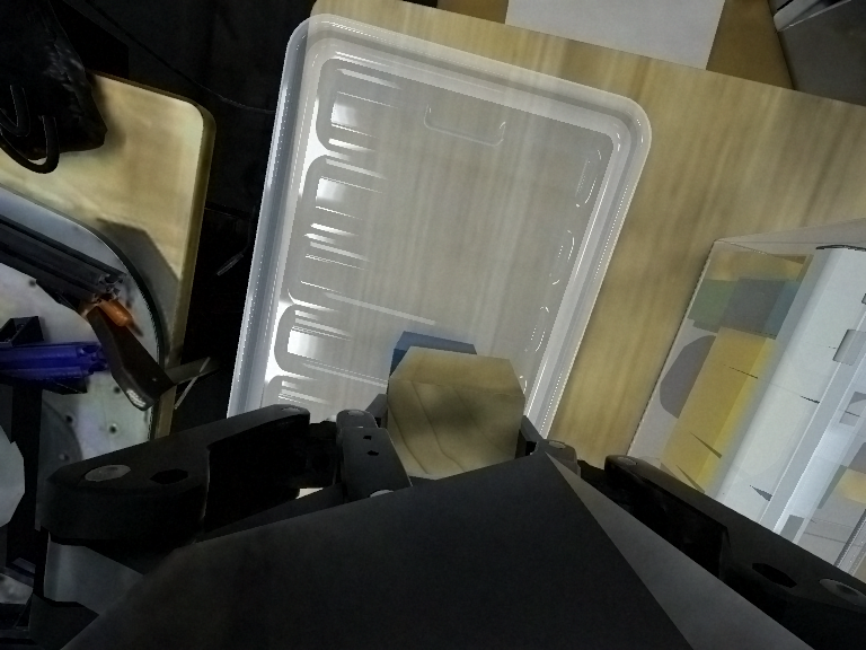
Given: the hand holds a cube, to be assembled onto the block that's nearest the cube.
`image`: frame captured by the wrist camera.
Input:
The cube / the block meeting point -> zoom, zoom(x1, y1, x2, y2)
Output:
zoom(320, 300, 580, 560)
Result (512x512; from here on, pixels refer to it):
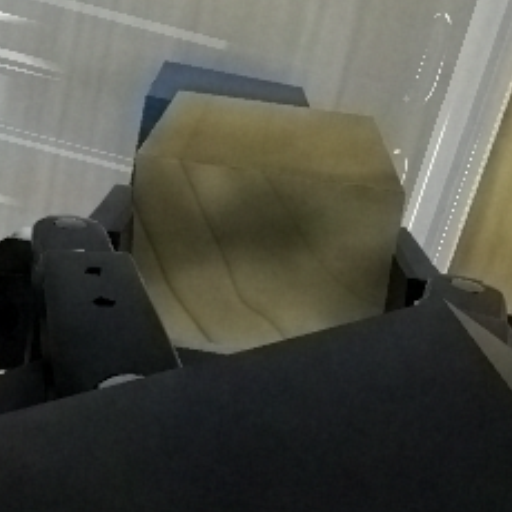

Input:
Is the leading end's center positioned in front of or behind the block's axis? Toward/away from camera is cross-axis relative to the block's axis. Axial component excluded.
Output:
in front

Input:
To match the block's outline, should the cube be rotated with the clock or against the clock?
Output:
with

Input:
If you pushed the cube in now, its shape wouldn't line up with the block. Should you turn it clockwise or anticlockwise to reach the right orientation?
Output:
Turn it clockwise.
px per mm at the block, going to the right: 3.3

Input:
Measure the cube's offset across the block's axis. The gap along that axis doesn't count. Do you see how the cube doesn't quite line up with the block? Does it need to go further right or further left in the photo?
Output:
It needs to go further left.
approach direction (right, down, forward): [0.03, -0.19, 0.98]

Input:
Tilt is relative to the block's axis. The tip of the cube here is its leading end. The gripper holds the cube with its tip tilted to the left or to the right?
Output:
The tip is tilted to the right.

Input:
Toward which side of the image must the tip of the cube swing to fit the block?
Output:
Left
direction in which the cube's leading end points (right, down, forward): [0.10, -0.18, 0.98]
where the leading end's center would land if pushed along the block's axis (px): (260, 163)
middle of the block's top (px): (215, 193)

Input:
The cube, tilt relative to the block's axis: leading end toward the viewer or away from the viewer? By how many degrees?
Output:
0°
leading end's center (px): (262, 197)
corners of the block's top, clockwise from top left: (144, 94), (318, 128), (282, 287), (116, 255)
